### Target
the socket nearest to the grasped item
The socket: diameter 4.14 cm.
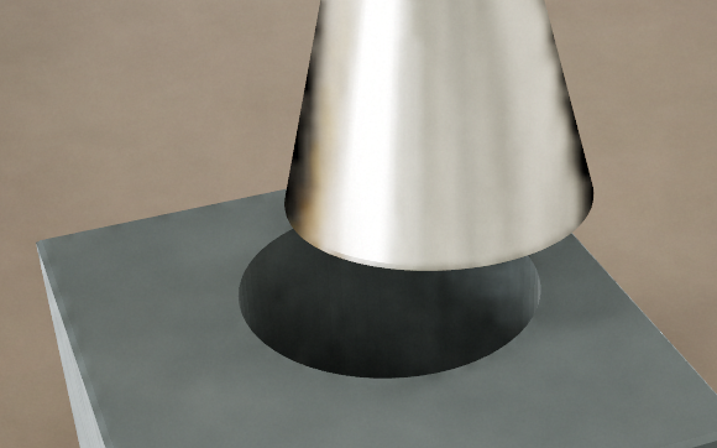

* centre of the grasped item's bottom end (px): (438, 198)
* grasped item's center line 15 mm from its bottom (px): (434, 87)
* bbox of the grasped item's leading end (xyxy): [285, 136, 593, 272]
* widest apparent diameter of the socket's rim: 302 px
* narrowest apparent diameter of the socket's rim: 170 px
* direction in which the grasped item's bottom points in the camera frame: [0.04, 0.84, 0.55]
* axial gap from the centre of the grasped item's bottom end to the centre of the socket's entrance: 16 mm
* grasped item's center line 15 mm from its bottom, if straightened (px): (437, 91)
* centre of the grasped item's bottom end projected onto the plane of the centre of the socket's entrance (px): (439, 299)
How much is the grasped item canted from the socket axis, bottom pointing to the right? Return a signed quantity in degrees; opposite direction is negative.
1
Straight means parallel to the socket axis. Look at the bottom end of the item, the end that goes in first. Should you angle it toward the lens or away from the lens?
away
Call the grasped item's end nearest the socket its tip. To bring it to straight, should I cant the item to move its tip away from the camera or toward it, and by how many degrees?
Tip away from the camera, 5°
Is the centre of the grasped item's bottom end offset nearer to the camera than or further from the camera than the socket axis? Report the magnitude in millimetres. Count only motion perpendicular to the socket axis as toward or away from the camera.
4 mm nearer
